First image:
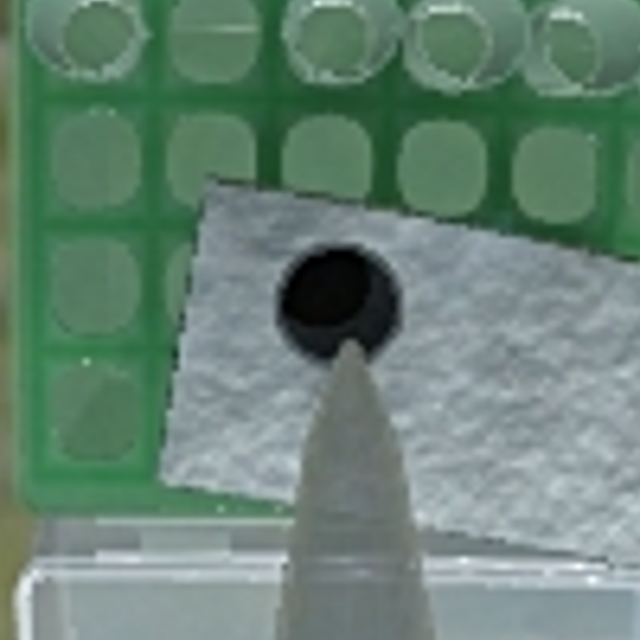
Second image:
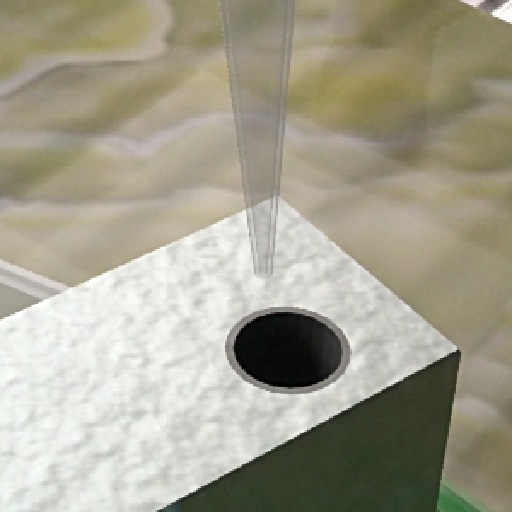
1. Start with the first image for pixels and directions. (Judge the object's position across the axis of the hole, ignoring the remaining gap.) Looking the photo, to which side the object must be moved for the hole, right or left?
Left
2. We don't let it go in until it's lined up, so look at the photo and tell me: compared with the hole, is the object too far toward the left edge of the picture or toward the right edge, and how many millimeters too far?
Toward the right edge, 1 mm
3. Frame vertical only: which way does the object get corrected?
Toward the top
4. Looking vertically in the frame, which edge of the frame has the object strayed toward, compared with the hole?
The bottom edge
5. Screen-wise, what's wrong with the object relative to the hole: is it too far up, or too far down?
It's too far down on the screen.
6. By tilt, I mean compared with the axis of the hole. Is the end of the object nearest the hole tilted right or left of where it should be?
right
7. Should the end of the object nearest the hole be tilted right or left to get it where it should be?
left
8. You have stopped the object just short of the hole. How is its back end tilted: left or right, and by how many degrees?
Left, 3.3°
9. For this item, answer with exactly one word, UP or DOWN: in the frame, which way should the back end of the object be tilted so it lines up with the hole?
UP
